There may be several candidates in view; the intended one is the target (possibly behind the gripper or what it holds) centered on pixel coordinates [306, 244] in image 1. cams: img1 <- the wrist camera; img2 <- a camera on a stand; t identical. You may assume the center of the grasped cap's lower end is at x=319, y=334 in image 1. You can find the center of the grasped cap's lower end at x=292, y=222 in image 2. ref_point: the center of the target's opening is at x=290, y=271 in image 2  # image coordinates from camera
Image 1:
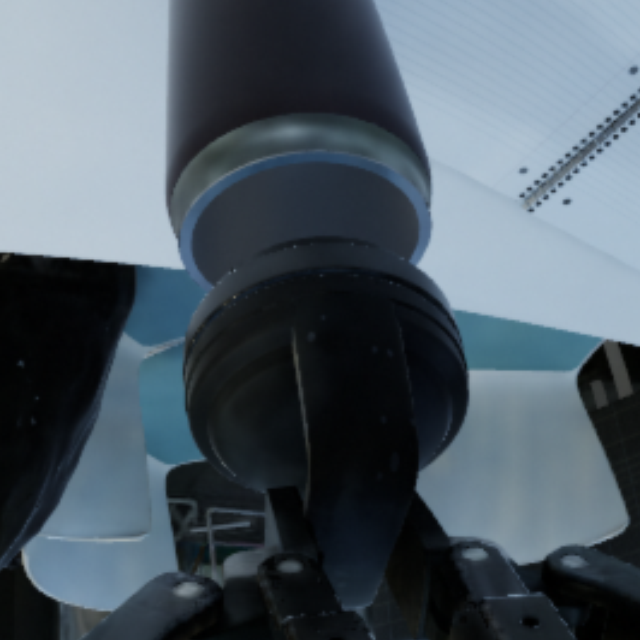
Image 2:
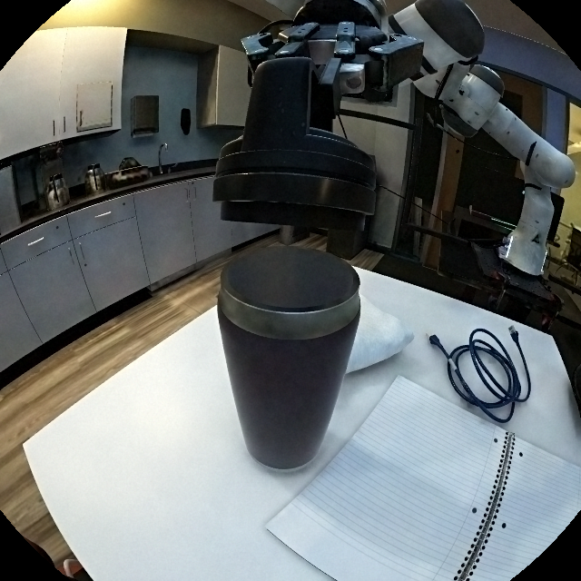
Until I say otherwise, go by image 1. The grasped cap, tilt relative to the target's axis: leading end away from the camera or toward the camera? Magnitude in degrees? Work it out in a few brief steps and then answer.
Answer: If it were straight, the grasped cap would be seen about 58° from end-on
It's seen about 43° from end-on
Its tail end leans 58 - 43 = 15° toward the camera, so its leading end points away from the camera
Final answer: 15° away

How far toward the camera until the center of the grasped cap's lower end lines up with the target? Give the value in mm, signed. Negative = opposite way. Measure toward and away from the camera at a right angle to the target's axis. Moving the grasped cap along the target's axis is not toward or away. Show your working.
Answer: Image 1: leading end at x=319, y=334, target at x=306, y=244
Image 2: leading end at x=292, y=222, target at x=290, y=271
Let g be the gap along the axis, d the offset away from image 1's camera, and s the offset to the right in image 1
s ≈ 0.3 mm
In image 1 it looks 26.3 mm out along the axis: 0.77 g + 0.64 d = 26.3
In image 2 it looks 23.8 mm out along the axis: 0.89 g - 0.45 d - 0.05 s = 23.8
Solving: g = 29.6 mm, d = 5.5 mm
Final answer: 5.5
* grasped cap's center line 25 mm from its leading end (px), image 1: x=327, y=398
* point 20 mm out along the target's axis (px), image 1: x=313, y=296
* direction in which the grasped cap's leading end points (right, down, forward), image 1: [0.01, -0.78, 0.62]
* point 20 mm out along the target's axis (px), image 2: x=292, y=237
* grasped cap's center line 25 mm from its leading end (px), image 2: x=296, y=172
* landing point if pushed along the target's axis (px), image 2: x=289, y=275
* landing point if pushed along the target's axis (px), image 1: x=308, y=255
